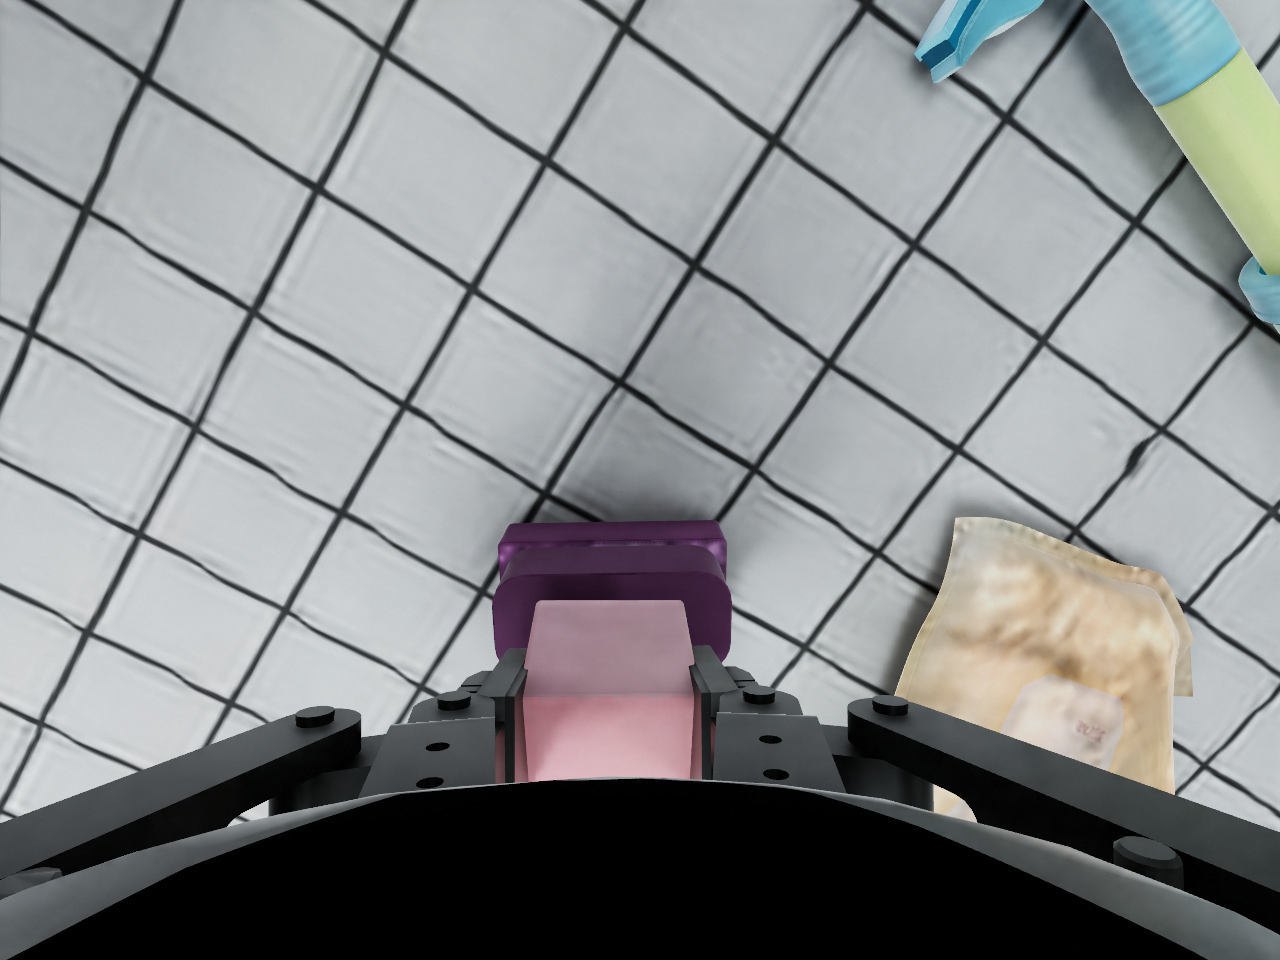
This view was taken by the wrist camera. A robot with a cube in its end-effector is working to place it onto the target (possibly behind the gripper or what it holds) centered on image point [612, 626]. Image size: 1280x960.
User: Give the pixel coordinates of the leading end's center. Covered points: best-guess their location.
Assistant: [609, 657]
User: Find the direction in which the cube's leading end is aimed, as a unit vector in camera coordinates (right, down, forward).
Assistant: [-0.04, -0.37, 0.93]
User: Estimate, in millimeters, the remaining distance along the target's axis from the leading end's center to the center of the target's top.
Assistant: 12.9 mm
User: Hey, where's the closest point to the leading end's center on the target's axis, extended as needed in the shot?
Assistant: [612, 651]
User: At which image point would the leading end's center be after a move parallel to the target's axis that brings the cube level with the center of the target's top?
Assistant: [610, 631]
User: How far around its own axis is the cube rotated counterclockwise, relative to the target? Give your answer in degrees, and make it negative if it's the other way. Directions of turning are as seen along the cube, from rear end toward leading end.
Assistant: -1
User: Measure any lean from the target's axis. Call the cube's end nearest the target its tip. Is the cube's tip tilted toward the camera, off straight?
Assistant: Yes.
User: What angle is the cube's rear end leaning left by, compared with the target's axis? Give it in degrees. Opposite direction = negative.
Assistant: -1
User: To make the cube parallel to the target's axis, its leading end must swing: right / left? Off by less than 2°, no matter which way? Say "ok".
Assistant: ok
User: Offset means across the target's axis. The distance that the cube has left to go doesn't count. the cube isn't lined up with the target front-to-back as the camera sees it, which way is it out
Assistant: back, away from the camera
